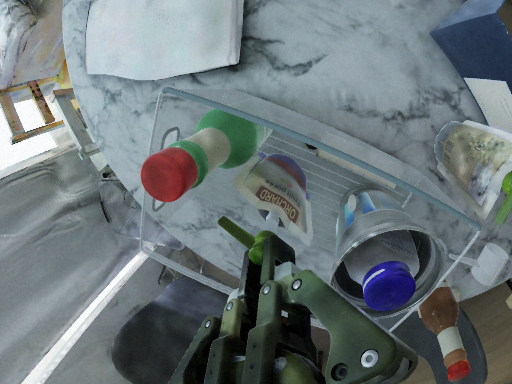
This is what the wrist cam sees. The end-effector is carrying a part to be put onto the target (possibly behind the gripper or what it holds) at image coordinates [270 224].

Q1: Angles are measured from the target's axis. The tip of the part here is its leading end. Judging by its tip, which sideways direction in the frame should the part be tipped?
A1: Left
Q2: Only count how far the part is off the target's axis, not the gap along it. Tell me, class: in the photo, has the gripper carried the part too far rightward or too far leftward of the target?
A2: It has carried it too far rightward.
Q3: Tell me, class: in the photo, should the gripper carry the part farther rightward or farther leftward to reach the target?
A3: It should carry it farther leftward.
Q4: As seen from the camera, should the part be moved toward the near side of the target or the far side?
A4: near
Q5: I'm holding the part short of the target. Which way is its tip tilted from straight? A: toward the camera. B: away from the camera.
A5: B
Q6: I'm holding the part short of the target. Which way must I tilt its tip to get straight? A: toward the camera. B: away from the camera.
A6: A
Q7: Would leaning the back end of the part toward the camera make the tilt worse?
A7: Yes
